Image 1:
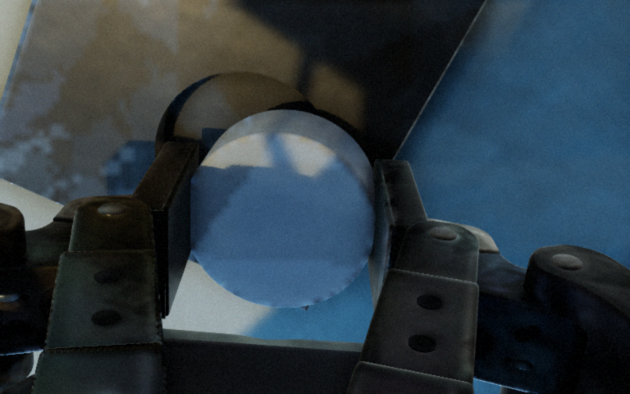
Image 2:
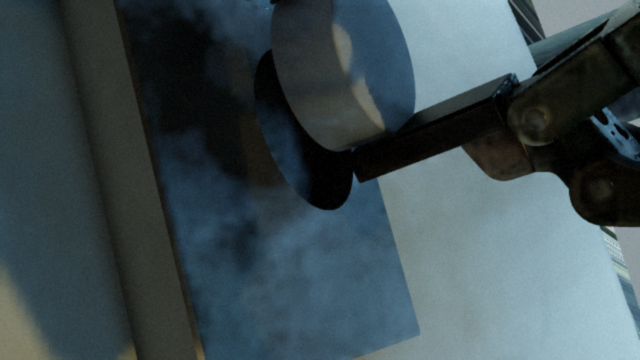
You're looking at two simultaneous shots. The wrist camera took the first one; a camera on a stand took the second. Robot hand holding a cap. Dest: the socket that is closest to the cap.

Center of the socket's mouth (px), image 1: (243, 158)
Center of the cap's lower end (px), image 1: (288, 195)
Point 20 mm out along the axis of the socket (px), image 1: (231, 196)
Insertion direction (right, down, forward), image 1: [0.04, -0.43, 0.90]
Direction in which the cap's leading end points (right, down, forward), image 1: [0.10, -0.39, 0.91]
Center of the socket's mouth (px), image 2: (307, 128)
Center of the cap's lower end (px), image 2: (319, 70)
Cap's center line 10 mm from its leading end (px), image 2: (355, 57)
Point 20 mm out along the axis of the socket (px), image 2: (380, 98)
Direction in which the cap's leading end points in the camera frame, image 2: [-0.84, 0.24, 0.49]
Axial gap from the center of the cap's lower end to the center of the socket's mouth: 6.8 mm
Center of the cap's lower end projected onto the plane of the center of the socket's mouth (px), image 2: (295, 81)
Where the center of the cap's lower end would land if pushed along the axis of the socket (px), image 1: (290, 182)
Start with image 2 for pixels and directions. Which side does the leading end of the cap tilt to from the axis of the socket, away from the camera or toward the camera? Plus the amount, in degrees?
1° away
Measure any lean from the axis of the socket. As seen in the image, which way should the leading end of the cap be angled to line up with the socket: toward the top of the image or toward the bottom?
bottom
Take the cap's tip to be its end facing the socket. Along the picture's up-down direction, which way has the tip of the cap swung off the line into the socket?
Upward
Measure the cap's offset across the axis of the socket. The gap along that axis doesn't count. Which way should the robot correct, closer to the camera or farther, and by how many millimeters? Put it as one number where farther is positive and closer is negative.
-4.0 mm
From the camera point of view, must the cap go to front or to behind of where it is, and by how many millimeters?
To front, 4.0 mm
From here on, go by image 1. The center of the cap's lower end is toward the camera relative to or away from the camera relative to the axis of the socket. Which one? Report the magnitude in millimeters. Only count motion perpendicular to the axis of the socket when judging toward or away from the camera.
3.0 mm away
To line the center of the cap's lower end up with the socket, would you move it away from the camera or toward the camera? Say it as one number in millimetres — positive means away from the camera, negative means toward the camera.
-3.0
